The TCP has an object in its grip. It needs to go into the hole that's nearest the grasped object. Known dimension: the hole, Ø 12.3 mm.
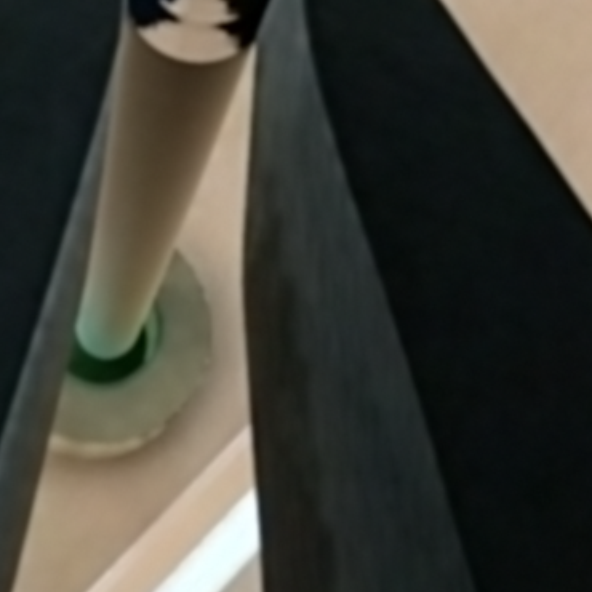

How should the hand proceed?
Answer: It's lined up and straight, so slide it straight in.
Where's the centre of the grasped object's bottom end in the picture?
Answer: (106, 330)
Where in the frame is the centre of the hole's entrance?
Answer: (102, 326)
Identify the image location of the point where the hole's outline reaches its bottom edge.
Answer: (100, 384)
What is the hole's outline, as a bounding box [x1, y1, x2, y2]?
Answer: [47, 272, 156, 383]
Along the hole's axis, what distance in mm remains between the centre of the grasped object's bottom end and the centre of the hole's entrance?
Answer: Hard to tell from nearly end-on: roughly 0 to 14 mm. A side view would help.
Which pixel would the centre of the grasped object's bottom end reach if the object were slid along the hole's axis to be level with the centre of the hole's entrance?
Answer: (105, 331)
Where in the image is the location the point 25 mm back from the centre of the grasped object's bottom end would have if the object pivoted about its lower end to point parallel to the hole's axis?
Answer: (123, 282)
